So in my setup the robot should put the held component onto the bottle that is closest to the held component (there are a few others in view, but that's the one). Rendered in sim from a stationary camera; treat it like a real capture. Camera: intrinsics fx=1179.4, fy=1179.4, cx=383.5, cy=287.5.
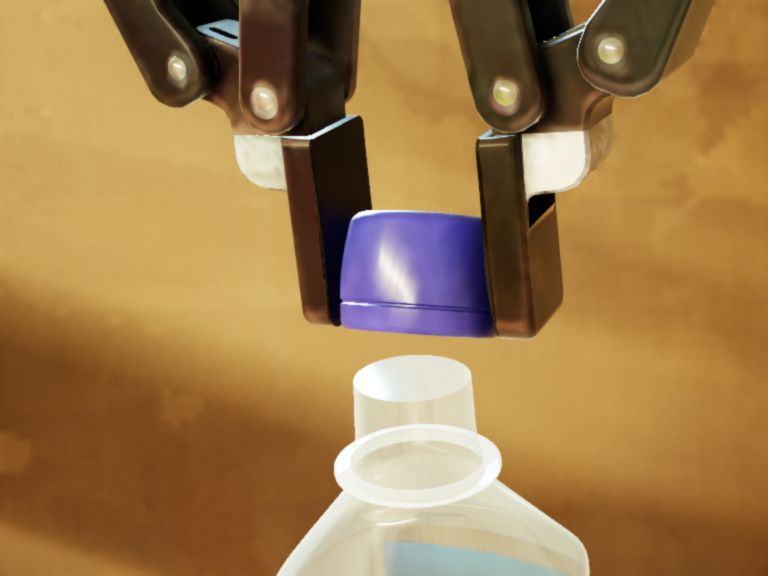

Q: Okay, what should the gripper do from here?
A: Swing the held component's upper end 8° to the left and 20° toward the viewer, pivoting on its leading end. Move the held component 1.9 mm to the left. Then push it straight on.

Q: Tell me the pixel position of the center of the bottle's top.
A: (412, 376)

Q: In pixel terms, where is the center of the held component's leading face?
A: (419, 332)

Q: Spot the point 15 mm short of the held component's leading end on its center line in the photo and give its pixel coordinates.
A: (424, 254)

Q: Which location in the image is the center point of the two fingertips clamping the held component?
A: (430, 319)

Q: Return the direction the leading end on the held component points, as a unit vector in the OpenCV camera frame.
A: [-0.07, 1.00, -0.01]

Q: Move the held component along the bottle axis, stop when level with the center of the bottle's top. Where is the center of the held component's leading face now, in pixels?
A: (422, 377)
